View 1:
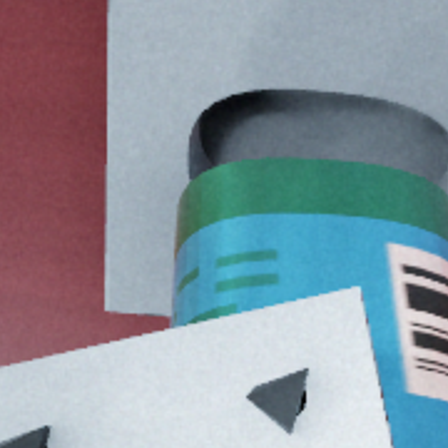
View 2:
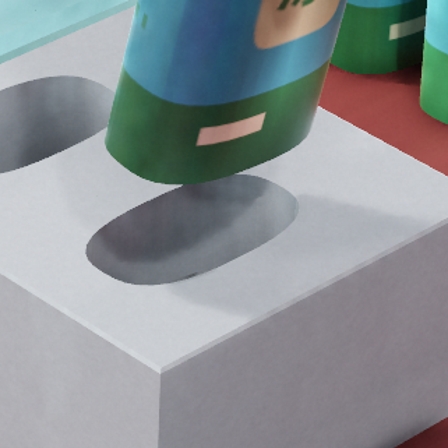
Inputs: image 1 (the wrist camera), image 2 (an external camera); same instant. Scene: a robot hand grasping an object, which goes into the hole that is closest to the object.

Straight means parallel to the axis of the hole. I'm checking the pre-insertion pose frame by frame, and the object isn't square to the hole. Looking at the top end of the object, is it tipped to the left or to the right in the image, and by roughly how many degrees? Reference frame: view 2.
To the right, about 10°

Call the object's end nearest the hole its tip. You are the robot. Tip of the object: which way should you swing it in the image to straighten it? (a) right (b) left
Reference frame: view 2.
a

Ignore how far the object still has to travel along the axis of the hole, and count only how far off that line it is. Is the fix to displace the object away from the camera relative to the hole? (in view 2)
Yes

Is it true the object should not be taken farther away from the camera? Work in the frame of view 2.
No

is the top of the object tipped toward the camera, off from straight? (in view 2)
yes

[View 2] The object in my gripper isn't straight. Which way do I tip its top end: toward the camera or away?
Away from the camera.

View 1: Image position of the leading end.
(318, 230)

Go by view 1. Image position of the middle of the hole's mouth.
(323, 167)

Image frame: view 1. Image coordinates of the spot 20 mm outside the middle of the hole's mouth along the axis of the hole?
(319, 211)

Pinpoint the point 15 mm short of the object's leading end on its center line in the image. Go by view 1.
(322, 286)

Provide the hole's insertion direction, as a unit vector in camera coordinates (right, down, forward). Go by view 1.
[0.01, -0.53, 0.85]

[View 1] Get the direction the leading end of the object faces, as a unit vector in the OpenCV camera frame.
[-0.06, -0.67, 0.74]

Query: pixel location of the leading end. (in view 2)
(209, 131)

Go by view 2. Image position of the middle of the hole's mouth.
(193, 228)

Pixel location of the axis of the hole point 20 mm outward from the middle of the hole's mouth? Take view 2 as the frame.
(197, 123)

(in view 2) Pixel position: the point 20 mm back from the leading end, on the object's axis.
(236, 28)

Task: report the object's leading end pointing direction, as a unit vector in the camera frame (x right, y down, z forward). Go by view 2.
[-0.23, 0.77, 0.60]

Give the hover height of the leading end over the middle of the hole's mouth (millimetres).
20 mm

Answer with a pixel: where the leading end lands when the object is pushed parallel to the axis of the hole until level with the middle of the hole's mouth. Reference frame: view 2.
(205, 235)

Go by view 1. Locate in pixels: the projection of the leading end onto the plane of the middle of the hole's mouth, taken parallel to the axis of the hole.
(322, 185)
